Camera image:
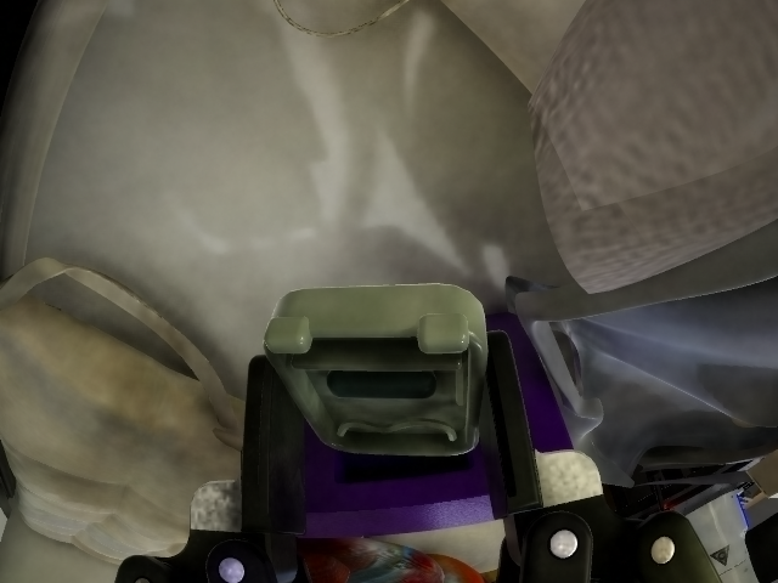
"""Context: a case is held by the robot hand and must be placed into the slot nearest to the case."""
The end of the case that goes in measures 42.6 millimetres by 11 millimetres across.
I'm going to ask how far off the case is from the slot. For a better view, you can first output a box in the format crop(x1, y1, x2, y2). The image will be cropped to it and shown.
crop(200, 200, 530, 530)
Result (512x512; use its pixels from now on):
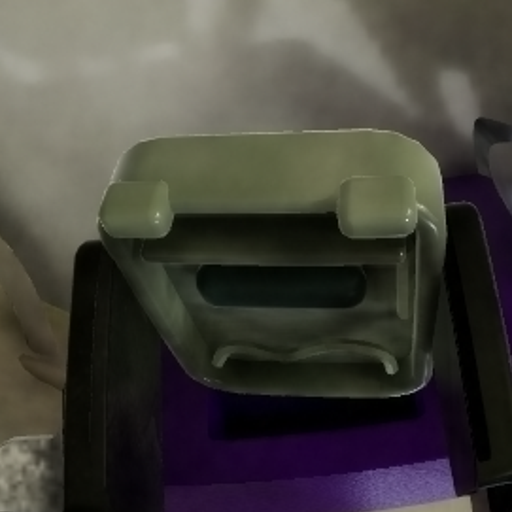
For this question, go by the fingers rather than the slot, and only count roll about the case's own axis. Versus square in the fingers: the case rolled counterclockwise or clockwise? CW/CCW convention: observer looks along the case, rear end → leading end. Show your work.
Across its leading end, its midline runs from (225, 368) to (406, 372)
Square in the fingers, that would run from (224, 381) to (405, 359)
So it's rolled about 9° clockwise
=> Clockwise
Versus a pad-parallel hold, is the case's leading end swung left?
No
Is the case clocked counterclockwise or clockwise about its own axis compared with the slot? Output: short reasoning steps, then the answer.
Across its leading end, its midline runs from (225, 368) to (406, 372)
Matched to the slot, that would run from (224, 381) to (405, 359)
So it's rolled about 9° clockwise
=> Clockwise
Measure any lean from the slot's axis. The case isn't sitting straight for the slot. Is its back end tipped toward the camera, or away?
Toward
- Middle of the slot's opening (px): (313, 404)
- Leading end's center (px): (314, 372)
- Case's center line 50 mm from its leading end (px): (270, 196)
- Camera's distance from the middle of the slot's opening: 12.8 cm
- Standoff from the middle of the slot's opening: 14.3 mm
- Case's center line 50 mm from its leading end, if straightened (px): (270, 177)
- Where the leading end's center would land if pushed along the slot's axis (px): (321, 404)
